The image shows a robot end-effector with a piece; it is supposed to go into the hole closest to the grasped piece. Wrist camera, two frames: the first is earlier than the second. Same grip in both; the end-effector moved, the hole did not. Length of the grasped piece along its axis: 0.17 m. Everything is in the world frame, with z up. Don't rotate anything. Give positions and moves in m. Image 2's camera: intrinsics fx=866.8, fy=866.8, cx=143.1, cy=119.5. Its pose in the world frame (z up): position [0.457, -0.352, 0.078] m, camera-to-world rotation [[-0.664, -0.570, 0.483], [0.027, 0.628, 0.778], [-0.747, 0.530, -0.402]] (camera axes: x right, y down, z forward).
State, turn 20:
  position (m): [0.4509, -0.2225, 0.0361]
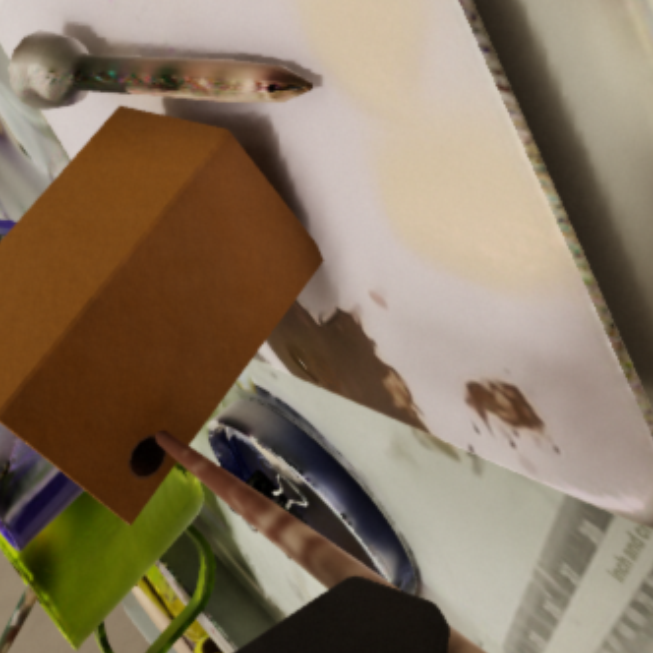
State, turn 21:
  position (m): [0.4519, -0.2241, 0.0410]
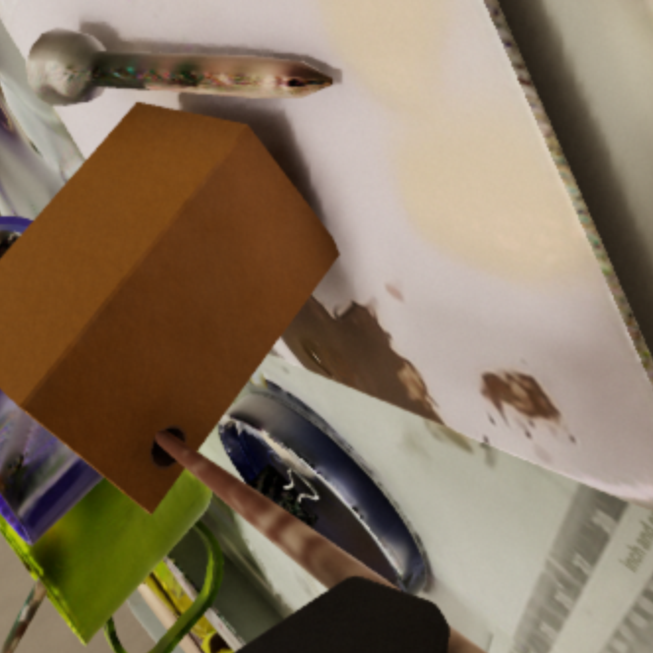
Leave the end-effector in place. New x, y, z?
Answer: [0.4519, -0.2241, 0.0410]

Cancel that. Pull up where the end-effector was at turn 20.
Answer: [0.4509, -0.2225, 0.0361]
